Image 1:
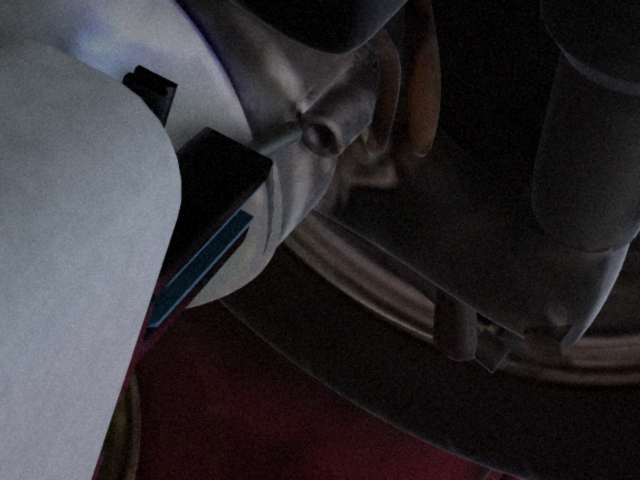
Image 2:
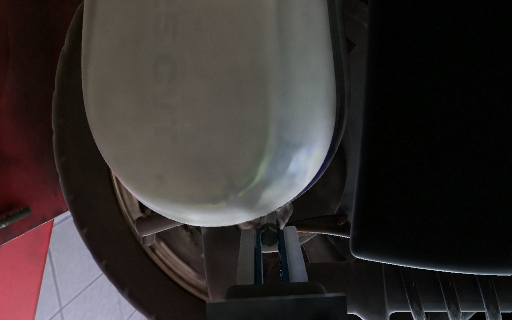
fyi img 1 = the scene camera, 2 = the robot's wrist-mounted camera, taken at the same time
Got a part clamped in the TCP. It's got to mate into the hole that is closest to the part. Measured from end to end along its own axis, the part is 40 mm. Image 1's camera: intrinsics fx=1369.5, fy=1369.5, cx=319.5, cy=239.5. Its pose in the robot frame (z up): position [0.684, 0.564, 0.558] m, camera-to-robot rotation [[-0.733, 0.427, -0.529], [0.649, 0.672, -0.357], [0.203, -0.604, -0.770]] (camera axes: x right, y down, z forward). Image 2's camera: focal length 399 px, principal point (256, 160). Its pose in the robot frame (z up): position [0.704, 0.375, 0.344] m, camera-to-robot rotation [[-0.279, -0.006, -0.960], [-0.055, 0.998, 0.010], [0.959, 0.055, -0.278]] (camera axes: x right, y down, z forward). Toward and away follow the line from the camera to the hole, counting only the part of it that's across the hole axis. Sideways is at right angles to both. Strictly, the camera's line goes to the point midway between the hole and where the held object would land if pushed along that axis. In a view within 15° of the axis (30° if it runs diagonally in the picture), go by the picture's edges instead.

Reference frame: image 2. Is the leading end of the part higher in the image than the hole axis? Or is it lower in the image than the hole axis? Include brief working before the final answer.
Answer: Leading end at (270, 214), hole at (271, 222)
Gap along the axis ≈ 3.1 mm
Pushed straight in, it lands at (272, 212)
Its miss has a component of 9.7 px up in the image
Scale that way ≈ 1.58 px/mm
Offset = 9.7 / 1.58 = 6.1 mm
So: higher
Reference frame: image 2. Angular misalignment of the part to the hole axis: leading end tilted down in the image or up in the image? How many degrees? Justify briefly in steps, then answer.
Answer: Leading end at (270, 214)
30 mm back along its center line: (269, 231)
If it were straight, that would be at (255, 237)
The difference has a component of 6.7 px up in the image
At about 1.81 px/mm, that's 6.7 / 1.81 = 3.7 mm
Its rear end leans asin(3.7 / 30) = 7° that way, so its leading end points down in the image
So: 7 degrees down
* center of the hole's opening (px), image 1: (319, 136)
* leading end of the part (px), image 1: (294, 130)
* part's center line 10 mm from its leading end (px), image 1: (272, 141)
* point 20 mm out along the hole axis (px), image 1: (278, 178)
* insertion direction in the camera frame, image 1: [0.54, -0.59, 0.60]
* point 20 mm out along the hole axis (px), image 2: (262, 237)
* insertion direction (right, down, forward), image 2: [0.28, -0.26, 0.92]
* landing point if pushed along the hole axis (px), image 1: (301, 124)
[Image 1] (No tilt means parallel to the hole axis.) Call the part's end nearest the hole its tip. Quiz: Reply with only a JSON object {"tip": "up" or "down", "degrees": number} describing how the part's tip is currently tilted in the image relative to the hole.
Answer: {"tip": "down", "degrees": 11}
